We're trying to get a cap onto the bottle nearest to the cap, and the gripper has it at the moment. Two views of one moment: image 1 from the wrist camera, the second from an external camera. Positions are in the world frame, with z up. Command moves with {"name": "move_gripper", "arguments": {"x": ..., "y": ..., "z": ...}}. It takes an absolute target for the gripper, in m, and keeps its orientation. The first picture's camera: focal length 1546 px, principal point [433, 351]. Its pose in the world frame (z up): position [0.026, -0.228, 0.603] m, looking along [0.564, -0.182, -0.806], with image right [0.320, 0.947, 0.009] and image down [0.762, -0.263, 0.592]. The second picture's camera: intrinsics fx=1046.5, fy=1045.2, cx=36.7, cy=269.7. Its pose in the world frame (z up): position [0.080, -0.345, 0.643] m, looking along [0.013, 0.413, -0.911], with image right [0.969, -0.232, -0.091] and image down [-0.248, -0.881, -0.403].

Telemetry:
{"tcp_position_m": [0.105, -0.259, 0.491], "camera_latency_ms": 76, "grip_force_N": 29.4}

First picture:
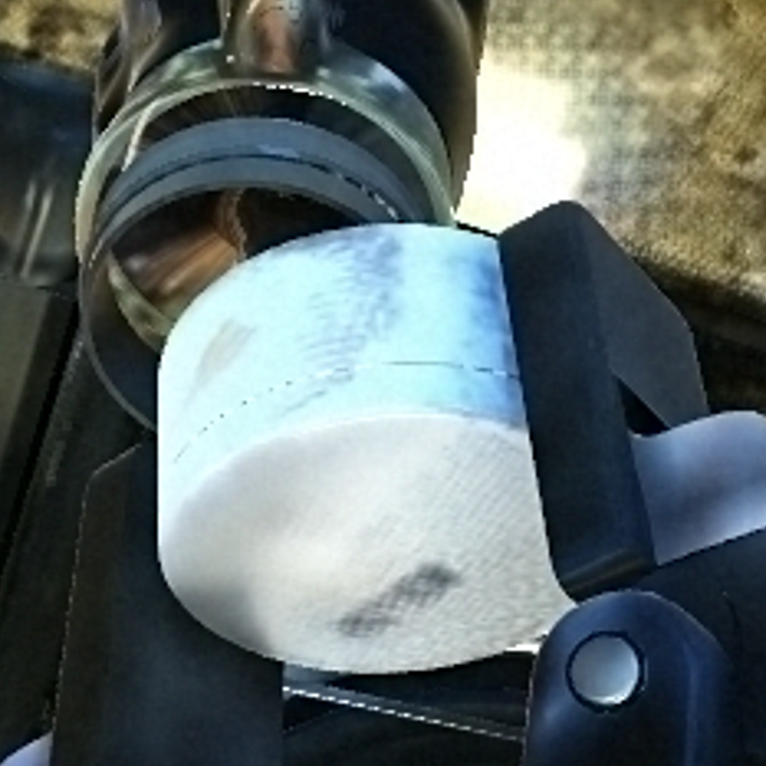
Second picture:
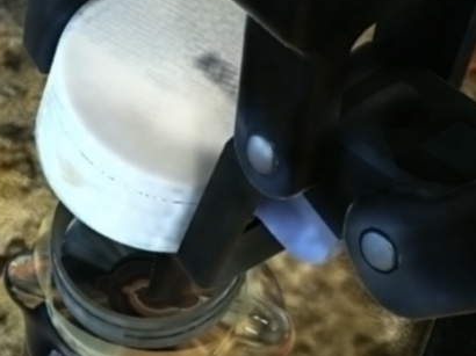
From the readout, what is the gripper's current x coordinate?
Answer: 0.105 m

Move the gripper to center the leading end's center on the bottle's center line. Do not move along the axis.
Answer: {"name": "move_gripper", "arguments": {"x": 0.100, "y": -0.271, "z": 0.491}}
